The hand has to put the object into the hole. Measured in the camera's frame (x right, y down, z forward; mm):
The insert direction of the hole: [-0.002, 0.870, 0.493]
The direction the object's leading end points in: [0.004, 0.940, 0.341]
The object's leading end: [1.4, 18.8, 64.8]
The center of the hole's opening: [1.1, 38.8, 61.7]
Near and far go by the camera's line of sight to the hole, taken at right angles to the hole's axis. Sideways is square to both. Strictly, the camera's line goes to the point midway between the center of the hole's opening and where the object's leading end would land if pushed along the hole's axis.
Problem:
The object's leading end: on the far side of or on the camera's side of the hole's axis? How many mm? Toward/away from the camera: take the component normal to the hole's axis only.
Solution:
far side, 12.6 mm
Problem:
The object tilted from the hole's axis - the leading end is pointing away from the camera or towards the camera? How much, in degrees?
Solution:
towards, 10°
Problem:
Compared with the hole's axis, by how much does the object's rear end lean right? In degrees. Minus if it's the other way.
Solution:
-1
